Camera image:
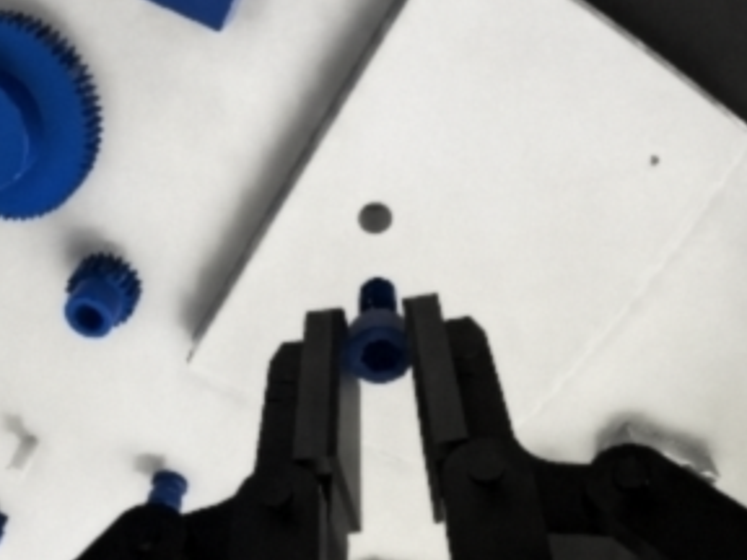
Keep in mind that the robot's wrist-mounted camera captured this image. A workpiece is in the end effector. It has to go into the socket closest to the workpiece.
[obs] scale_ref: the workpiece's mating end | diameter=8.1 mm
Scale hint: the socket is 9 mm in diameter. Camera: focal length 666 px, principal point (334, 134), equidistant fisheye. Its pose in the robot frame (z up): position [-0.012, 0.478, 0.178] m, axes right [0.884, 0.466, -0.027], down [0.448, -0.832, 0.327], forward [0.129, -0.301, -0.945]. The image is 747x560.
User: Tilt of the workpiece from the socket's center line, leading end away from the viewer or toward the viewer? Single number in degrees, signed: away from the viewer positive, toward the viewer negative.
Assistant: 8

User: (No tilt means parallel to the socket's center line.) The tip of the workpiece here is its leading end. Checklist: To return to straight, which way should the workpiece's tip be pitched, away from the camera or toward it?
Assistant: The tip should be pitched 8° toward the camera.

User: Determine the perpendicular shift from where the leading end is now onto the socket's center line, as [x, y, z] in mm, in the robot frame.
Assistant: [-0.9, 2.3, 0.0]

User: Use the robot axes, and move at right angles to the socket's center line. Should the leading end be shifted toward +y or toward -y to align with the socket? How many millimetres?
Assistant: +y, 2 mm
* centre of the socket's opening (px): (374, 218)
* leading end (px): (377, 293)
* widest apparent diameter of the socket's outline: 34 px
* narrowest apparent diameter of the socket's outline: 30 px
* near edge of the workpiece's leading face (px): (376, 276)
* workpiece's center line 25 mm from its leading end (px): (379, 348)
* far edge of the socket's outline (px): (375, 233)
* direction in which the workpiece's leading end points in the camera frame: [0.04, -0.20, 0.98]
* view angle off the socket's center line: 26°
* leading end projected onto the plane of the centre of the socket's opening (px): (373, 226)
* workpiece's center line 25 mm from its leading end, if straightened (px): (380, 363)
